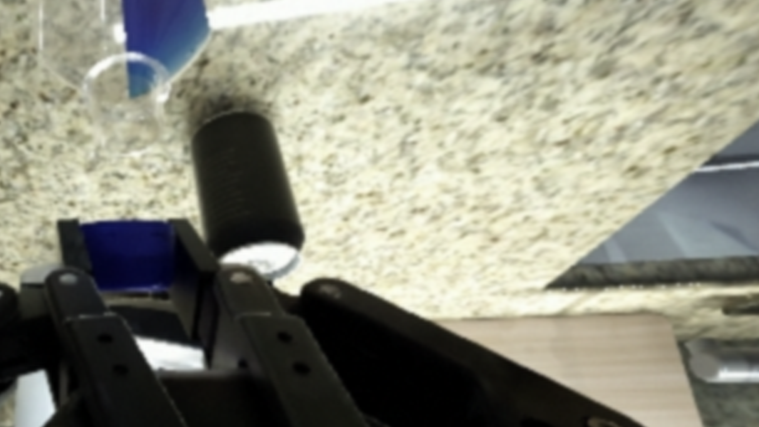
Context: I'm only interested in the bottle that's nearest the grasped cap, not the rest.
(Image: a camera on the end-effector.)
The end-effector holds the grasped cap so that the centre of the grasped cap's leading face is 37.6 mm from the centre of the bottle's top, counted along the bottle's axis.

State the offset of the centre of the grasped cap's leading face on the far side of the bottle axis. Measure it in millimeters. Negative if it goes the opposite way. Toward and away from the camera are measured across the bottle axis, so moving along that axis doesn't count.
+2

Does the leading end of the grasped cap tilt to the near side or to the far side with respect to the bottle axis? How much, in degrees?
Near side, 26°

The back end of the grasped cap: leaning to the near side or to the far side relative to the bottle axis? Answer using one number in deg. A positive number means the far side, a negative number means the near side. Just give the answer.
+26

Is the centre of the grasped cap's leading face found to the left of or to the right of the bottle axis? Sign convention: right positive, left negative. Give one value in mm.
-3

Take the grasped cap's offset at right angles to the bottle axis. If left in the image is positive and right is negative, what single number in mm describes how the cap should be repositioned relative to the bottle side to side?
-3 mm

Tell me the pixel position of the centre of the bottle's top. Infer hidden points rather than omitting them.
(128, 132)

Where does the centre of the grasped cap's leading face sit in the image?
(123, 226)

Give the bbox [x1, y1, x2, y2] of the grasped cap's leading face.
[75, 219, 173, 231]

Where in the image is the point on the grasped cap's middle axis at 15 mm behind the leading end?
(124, 274)

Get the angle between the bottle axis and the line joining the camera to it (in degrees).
47°

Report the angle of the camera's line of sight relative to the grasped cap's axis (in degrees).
83°

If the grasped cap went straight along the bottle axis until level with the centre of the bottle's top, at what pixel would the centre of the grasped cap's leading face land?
(118, 136)
